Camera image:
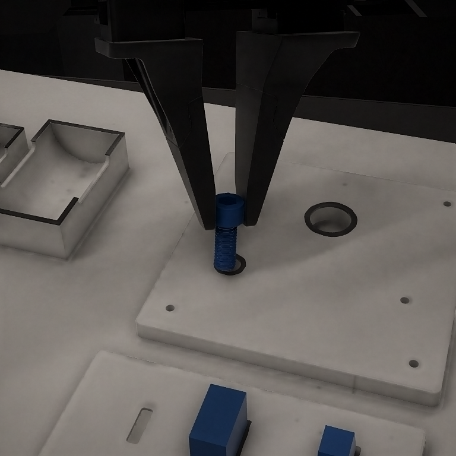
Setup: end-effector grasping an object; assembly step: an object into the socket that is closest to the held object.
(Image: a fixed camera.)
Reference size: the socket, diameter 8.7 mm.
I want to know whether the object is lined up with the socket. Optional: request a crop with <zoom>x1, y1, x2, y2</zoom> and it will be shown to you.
<zoom>170, 200, 290, 320</zoom>
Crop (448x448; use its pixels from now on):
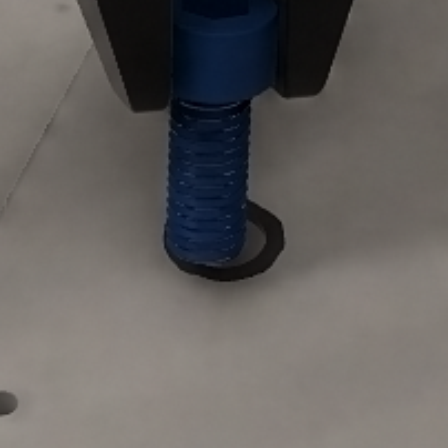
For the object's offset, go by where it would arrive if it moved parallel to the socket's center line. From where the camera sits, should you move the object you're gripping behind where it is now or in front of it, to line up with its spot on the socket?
Behind
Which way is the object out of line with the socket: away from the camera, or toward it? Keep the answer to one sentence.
It is out of line toward the camera.
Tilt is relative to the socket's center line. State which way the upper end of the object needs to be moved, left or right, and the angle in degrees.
Left, 3.7 degrees
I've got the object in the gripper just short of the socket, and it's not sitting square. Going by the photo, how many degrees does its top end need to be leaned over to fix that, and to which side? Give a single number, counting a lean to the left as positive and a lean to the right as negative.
3.7°
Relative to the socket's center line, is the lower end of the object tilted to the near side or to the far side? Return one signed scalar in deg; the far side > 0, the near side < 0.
-11.2
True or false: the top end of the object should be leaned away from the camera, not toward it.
False
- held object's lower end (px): (205, 245)
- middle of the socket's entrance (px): (223, 238)
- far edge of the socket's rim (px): (222, 209)
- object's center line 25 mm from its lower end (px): (214, 33)
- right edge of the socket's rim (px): (266, 236)
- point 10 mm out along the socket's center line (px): (221, 167)
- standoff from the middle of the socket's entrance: 4 mm
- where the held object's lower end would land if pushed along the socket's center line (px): (206, 271)
